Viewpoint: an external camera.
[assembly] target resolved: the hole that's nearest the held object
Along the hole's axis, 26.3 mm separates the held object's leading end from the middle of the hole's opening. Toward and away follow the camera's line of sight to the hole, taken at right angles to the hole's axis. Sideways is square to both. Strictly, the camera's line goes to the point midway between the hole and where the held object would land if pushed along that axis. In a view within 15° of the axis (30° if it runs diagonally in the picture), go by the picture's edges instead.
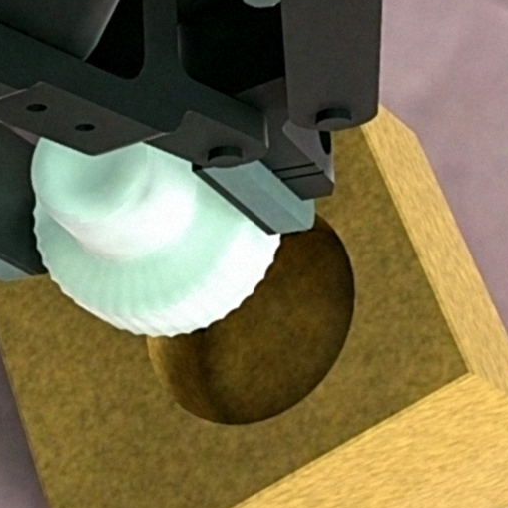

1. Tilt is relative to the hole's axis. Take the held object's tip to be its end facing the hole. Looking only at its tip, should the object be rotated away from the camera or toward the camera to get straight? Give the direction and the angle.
Toward the camera, 6°
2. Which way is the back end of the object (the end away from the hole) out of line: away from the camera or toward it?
Toward it
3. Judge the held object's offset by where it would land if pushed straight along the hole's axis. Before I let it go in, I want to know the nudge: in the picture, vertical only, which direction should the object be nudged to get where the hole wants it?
Down
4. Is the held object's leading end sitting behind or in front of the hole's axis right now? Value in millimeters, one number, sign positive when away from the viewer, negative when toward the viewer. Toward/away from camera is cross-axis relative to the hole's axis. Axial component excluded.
4.5
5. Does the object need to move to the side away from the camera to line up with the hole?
No
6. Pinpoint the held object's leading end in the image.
(175, 221)
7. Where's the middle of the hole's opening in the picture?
(248, 308)
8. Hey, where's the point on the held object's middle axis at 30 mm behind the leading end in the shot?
(96, 166)
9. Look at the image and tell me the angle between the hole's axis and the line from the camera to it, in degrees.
32 degrees
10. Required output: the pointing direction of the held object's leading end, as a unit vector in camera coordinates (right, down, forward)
[0.27, 0.35, 0.90]
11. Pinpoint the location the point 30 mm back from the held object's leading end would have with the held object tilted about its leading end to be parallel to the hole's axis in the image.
(77, 163)
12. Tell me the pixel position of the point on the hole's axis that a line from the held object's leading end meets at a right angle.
(174, 267)
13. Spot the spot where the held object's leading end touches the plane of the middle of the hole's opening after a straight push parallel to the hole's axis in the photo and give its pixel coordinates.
(248, 265)
